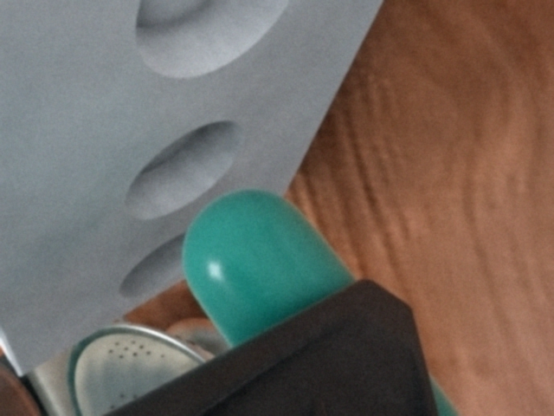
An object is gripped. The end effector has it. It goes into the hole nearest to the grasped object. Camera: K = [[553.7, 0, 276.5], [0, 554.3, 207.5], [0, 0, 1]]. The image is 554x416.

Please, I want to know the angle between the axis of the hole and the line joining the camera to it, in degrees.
66°
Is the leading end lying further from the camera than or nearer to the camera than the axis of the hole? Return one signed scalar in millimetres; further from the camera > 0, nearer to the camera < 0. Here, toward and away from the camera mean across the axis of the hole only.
-10.2
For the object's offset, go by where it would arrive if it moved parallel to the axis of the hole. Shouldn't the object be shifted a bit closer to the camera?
No
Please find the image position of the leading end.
(209, 203)
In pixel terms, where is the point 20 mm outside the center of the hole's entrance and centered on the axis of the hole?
(245, 246)
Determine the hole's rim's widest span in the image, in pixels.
144 px
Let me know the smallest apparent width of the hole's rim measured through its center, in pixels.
59 px
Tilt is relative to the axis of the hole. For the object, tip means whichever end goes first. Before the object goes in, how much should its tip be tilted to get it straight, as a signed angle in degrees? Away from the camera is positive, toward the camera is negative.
+15°
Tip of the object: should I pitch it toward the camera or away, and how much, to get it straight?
Away, 15°
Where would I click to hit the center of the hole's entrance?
(187, 172)
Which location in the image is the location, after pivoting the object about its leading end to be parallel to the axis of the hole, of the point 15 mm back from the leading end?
(259, 267)
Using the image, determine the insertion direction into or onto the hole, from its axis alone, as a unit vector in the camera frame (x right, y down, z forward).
[-0.61, -0.74, 0.27]
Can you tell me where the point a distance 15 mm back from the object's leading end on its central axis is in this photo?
(260, 268)
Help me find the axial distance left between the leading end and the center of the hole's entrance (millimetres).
12.1 mm
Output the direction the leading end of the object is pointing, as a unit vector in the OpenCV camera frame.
[-0.62, -0.79, 0.01]
